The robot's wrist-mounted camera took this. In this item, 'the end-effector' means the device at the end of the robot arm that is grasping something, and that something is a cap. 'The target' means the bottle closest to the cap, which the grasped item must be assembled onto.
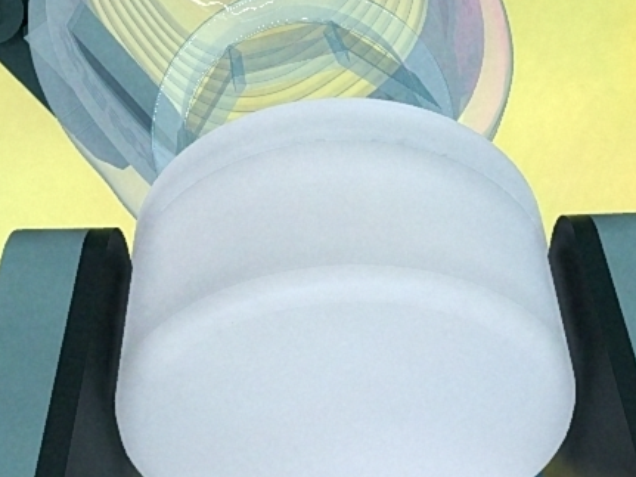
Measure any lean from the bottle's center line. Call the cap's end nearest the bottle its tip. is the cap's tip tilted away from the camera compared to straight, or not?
no
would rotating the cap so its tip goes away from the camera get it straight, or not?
yes
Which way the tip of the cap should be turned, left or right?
It should be turned to the left.
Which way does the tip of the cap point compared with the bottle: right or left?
Right
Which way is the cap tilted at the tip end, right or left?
Right
